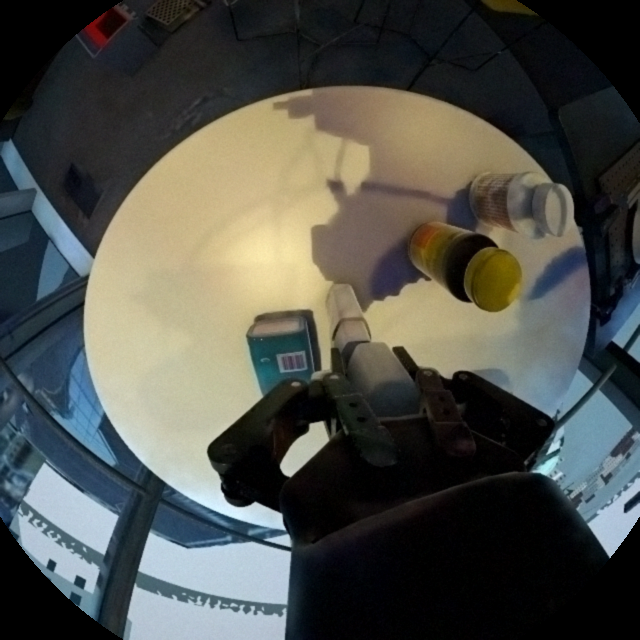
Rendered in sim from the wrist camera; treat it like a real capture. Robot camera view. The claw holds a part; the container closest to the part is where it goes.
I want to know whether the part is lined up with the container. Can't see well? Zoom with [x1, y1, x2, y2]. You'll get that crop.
[280, 330, 450, 500]
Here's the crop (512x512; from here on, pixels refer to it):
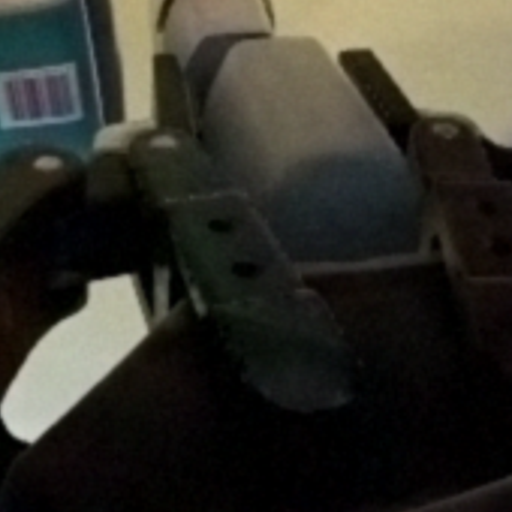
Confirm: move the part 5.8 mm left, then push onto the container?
Not yet. Tilt the part's tail end 3° left and 10° farther from the camera, pivoting on its leading end. Then make that move, and slide it straight on.
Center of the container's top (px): (232, 115)
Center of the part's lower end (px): (270, 145)
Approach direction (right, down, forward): [-0.03, -0.45, 0.89]
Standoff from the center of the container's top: 12.5 mm
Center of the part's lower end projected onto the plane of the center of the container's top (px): (259, 106)
